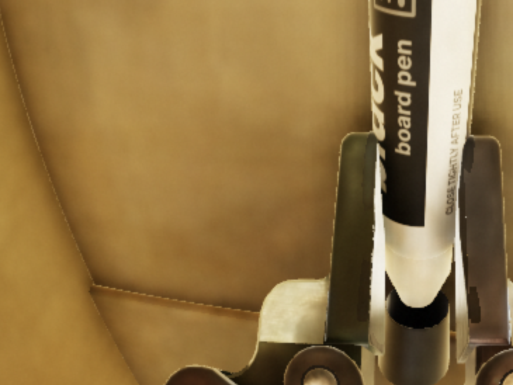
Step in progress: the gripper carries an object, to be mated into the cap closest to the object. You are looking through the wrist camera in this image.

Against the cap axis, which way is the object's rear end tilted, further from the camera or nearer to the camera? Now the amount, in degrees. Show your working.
Leading end at (417, 294)
50 mm back along its center line: (422, 101)
If it were straight, that would be at (429, 101)
The difference has a component of 0.7 px nearer to the camera
At about 2.67 px/mm, that's 0.7 / 2.67 = 0.3 mm
Its rear end leans asin(0.3 / 50) = 0° that way
Answer: 0°
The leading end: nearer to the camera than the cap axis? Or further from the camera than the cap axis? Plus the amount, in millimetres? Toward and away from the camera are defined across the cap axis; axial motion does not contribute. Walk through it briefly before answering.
Leading end at (417, 294), cap at (417, 305)
Gap along the axis ≈ 1.7 mm
Pushed straight in, it lands at (416, 299)
Its miss has a component of 6.0 px further from the camera
Scale that way ≈ 3.23 px/mm
Offset = 6.0 / 3.23 = 1.9 mm
Answer: further, 1.9 mm
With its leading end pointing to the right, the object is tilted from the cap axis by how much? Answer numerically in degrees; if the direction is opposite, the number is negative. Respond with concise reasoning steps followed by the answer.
Leading end at (417, 294)
50 mm back along its center line: (422, 101)
If it were straight, that would be at (429, 101)
The difference has a component of 7.3 px to the left
At about 5.73 px/mm, that's 7.3 / 5.73 = 1.3 mm
Its rear end leans asin(1.3 / 50) = 1° that way, so its leading end points to the right
Answer: 1
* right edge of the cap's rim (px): (448, 307)
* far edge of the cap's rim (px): (418, 282)
